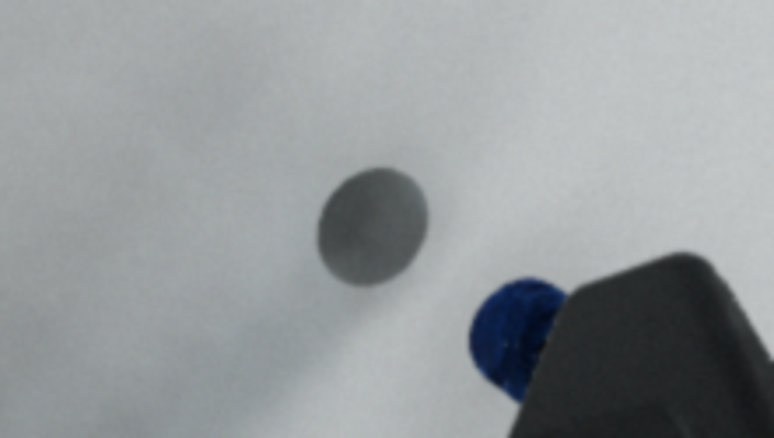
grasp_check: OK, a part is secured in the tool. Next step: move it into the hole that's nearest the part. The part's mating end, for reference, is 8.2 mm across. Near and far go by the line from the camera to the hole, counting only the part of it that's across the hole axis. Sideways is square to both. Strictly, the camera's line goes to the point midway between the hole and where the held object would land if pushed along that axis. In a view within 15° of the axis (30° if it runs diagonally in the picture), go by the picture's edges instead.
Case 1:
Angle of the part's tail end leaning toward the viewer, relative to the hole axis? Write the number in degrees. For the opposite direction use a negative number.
8.0

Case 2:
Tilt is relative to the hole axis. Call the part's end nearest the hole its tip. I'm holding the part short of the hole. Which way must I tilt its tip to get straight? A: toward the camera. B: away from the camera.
A

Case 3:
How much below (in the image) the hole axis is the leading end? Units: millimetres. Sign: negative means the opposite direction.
0.3

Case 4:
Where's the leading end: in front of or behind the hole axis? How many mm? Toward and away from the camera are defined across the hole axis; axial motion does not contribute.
behind, 5.1 mm

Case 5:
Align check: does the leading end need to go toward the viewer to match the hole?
yes
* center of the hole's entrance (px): [374, 228]
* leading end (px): [518, 331]
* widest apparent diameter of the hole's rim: 123 px
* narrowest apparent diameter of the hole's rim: 101 px
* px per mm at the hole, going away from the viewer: 11.4
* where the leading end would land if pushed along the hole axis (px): [418, 263]
